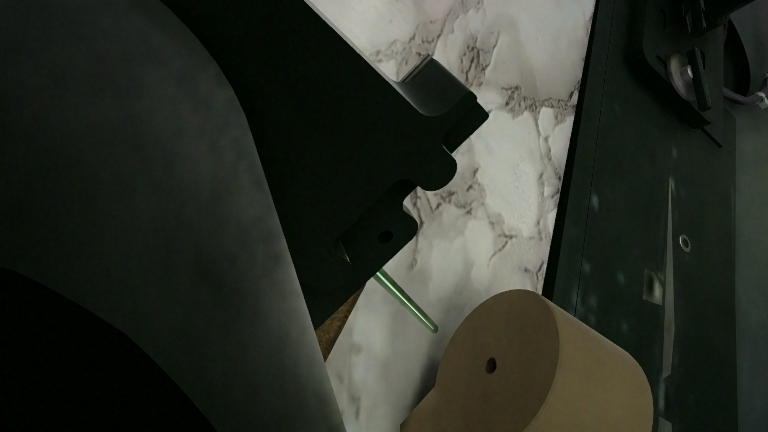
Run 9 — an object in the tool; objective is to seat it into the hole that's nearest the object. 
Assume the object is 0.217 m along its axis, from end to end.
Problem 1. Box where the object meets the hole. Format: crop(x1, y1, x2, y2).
crop(340, 250, 520, 430)
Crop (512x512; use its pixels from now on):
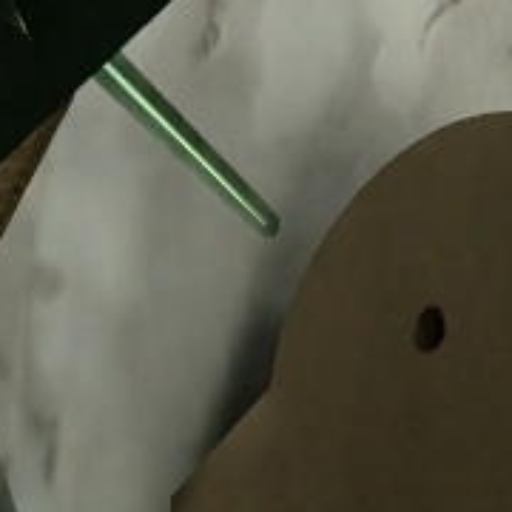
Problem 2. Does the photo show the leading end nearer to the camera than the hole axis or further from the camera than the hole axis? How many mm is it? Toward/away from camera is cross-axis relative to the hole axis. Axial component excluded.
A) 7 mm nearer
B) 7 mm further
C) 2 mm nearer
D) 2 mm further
B
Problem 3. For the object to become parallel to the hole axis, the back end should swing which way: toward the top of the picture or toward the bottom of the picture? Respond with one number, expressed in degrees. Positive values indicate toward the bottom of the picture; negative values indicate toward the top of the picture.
13
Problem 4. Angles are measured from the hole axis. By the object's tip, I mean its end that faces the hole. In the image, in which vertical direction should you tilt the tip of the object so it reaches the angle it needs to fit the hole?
Up
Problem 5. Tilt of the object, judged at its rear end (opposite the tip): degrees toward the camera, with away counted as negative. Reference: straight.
-9°
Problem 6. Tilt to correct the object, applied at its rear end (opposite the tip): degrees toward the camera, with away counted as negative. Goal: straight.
9°
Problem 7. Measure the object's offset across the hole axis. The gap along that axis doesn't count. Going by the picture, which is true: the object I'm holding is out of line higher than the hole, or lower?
higher
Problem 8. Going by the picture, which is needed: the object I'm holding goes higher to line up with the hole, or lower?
lower
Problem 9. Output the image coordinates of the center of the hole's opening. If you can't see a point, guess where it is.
(428, 329)
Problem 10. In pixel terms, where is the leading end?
(276, 232)
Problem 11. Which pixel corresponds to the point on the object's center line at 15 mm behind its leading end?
(165, 128)
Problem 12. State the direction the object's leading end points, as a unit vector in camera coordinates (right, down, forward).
[0.71, 0.68, 0.18]
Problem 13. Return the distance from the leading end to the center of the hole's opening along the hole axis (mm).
15 mm
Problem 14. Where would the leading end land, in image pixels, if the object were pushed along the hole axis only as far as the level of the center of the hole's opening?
(391, 297)
